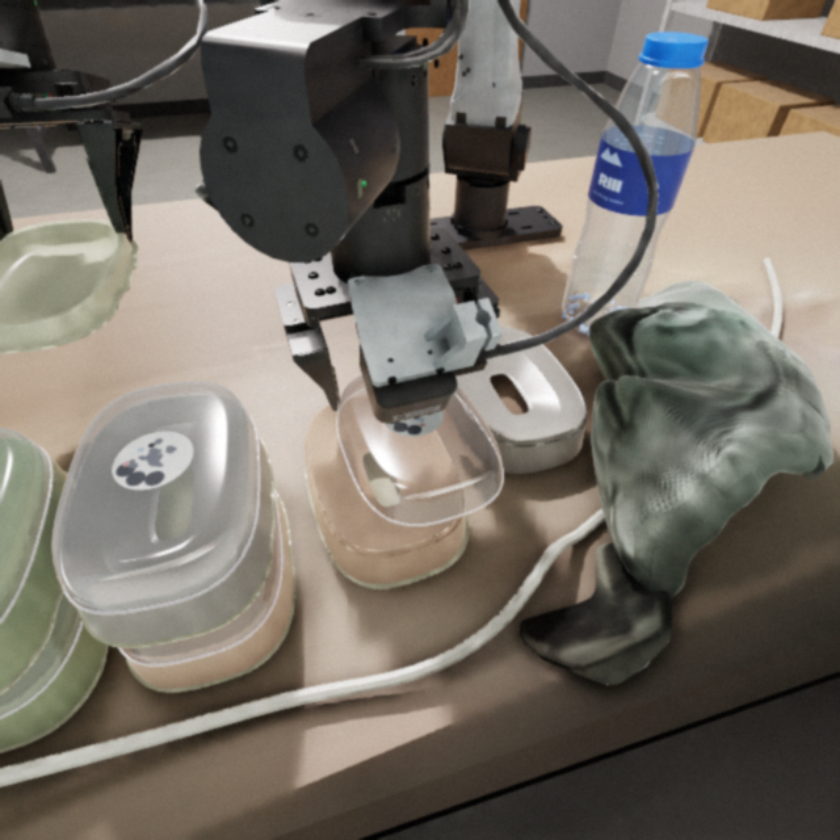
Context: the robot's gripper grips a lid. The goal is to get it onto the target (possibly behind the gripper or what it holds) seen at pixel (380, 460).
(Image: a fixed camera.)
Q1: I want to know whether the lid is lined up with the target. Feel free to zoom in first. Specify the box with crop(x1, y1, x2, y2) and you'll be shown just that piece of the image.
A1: crop(200, 270, 590, 660)
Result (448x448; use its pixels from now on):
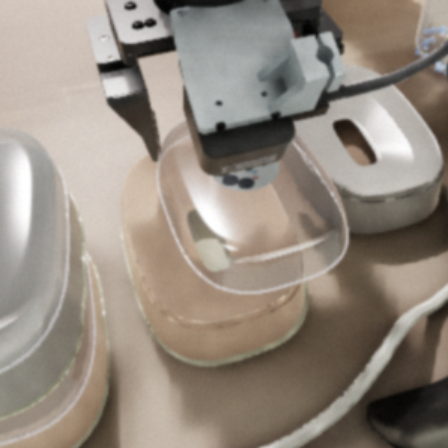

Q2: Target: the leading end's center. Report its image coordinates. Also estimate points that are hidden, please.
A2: [246, 196]

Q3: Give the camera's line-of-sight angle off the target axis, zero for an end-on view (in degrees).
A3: 40

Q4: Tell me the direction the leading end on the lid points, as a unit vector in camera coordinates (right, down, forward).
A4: [0.03, 0.75, 0.66]

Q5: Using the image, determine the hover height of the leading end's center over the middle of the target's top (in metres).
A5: 0.0096

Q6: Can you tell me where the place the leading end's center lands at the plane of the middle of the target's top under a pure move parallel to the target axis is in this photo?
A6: [246, 207]

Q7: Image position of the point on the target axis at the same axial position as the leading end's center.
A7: [206, 207]

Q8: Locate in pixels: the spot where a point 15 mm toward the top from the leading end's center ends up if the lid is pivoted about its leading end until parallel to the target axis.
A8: [246, 178]

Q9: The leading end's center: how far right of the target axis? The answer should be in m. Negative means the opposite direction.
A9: 0.0233

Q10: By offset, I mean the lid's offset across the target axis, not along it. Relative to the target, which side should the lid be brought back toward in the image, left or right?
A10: Left

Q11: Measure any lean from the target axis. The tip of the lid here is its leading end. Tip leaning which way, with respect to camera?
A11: Toward the camera.

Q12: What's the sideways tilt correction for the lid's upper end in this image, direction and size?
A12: Right, 2°

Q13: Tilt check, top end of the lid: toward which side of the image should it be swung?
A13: Right

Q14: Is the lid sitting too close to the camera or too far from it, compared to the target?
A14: Too far
